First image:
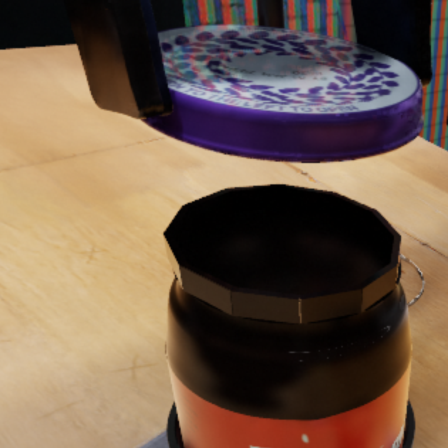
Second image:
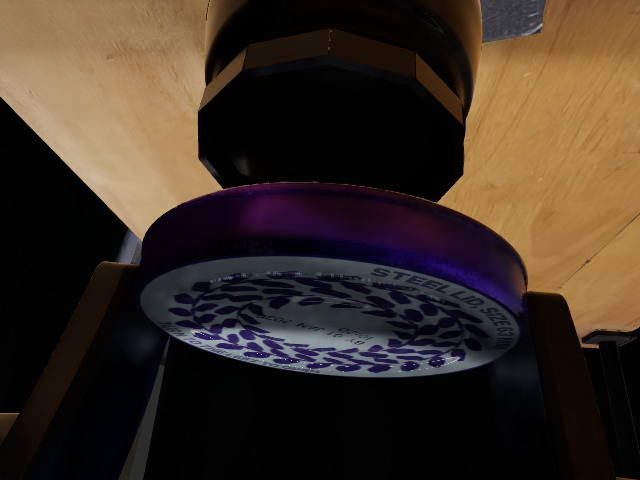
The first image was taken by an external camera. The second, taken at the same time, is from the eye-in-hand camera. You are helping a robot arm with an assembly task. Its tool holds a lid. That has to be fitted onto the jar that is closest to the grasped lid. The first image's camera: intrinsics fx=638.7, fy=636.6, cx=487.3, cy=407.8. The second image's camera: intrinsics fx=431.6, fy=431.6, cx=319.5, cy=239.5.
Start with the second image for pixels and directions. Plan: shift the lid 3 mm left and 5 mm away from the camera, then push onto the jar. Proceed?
Yes. It's already straight, so go ahead.

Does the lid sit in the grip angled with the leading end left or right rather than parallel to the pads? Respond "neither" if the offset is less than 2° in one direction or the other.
neither

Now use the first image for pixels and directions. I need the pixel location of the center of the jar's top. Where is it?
x=289, y=234

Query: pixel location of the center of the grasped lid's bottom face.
x=284, y=106

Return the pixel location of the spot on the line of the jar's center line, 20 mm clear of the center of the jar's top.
x=286, y=161

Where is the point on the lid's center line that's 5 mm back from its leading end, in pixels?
x=283, y=84

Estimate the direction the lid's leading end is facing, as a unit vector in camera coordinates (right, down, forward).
[-0.16, 0.73, 0.66]

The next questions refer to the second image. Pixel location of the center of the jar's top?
x=328, y=166

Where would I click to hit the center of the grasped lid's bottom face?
x=329, y=288

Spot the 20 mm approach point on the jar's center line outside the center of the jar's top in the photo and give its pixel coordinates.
x=320, y=244

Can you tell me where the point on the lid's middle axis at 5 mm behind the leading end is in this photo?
x=327, y=314

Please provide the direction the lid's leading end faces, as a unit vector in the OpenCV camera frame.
[0.09, -0.87, 0.48]

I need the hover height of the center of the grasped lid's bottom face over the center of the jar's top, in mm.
31 mm

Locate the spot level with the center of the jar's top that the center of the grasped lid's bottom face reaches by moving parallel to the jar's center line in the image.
x=340, y=155

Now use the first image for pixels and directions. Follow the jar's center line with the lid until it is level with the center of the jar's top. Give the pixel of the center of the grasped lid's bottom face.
x=288, y=225

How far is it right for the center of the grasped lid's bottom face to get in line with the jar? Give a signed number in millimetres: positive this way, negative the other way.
0

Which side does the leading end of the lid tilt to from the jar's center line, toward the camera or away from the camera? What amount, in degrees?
toward, 1°

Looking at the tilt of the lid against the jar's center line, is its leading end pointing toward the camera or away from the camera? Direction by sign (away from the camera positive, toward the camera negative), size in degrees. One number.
-1
